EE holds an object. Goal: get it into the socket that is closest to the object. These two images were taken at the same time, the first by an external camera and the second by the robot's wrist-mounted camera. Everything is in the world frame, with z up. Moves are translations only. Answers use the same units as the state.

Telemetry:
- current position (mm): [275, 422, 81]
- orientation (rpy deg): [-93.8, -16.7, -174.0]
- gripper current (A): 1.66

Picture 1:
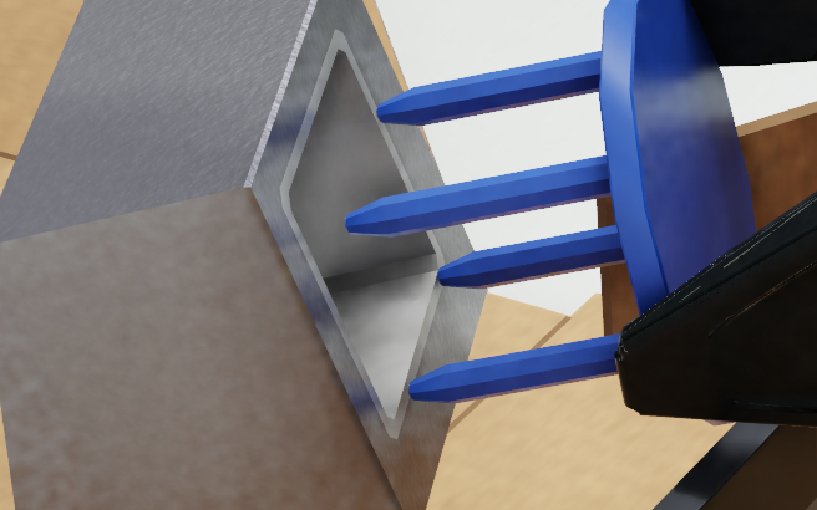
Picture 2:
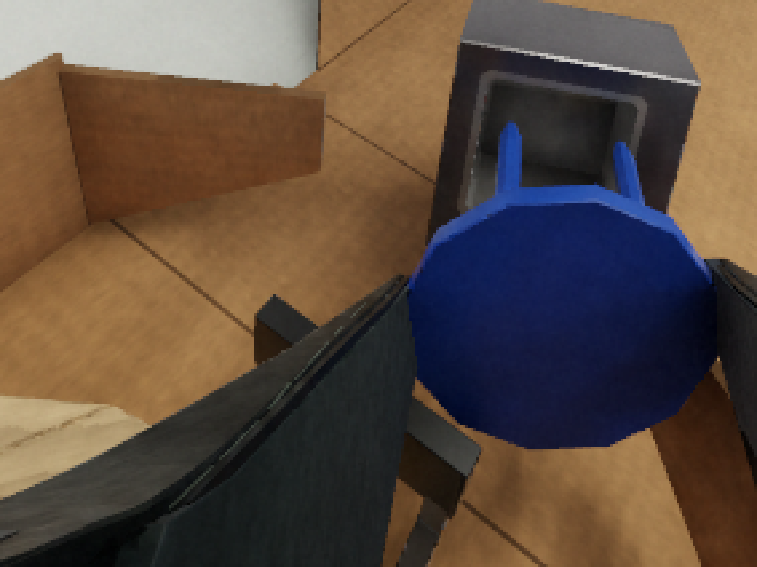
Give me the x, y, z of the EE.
[275, 422, 81]

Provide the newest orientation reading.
[-93.8, -16.7, -174.0]
